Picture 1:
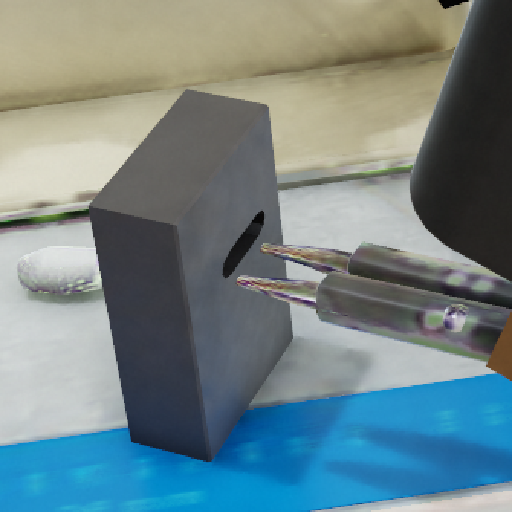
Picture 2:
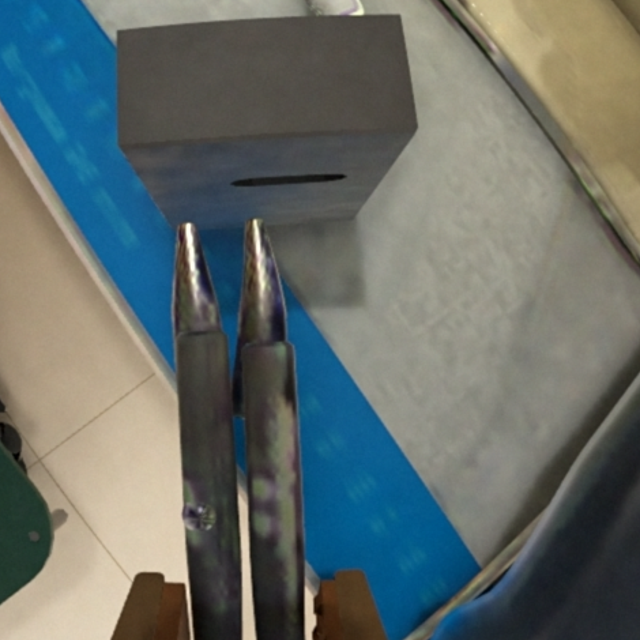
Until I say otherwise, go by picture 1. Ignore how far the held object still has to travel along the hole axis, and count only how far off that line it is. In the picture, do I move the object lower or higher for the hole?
Move it higher in the picture.
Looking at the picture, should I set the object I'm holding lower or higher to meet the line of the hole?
higher
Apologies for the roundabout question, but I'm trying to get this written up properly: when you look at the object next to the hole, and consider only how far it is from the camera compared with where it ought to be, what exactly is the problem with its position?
It's too close to the camera
